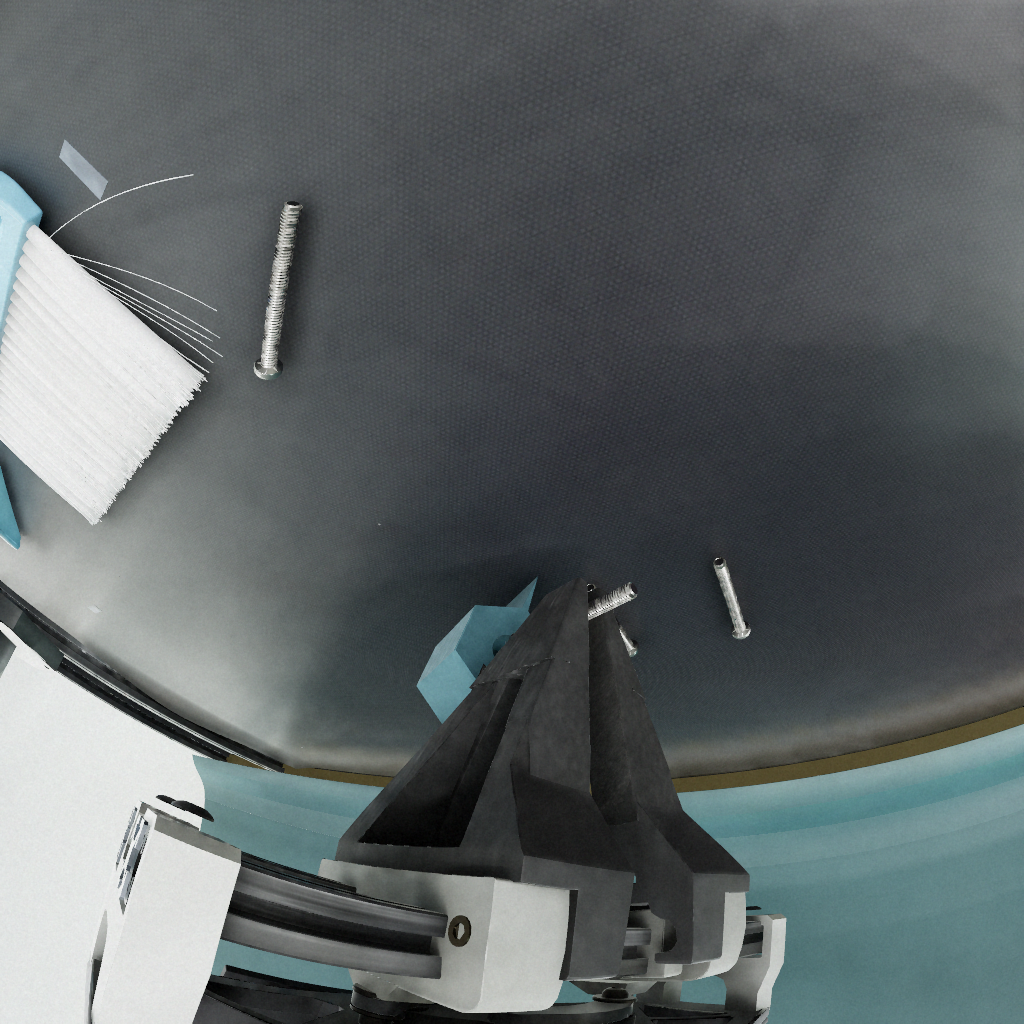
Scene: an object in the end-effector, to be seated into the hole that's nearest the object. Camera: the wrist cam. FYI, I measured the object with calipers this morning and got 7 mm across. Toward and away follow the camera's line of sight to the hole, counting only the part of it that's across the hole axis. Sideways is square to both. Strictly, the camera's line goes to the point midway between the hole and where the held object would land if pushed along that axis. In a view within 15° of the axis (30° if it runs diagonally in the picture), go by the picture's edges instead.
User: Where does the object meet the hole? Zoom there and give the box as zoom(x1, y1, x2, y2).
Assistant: zoom(460, 600, 560, 700)
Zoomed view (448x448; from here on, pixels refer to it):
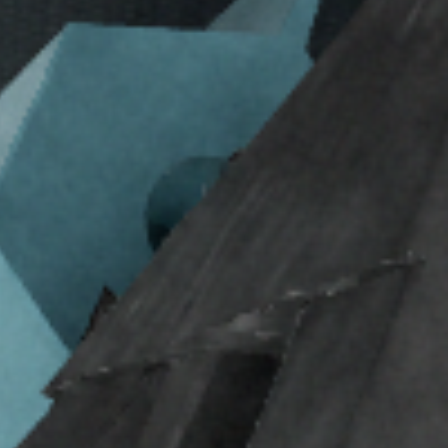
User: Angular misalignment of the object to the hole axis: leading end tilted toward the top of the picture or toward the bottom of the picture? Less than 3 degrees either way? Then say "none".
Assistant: up
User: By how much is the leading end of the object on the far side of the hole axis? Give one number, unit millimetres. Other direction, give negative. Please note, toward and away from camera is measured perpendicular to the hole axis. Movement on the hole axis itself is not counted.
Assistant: -0.2
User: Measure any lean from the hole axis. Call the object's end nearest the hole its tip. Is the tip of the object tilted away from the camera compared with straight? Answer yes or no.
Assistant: no
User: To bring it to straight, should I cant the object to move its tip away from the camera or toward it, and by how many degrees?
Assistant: Tip away from the camera, 12°
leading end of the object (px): x=232, y=213
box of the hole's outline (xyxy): [145, 156, 288, 303]
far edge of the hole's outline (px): x=269, y=189
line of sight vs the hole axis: 33 degrees
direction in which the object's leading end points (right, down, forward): [-0.66, 0.47, 0.59]
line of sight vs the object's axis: 47 degrees
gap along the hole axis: 2.7 mm
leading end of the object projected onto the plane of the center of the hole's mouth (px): x=214, y=227
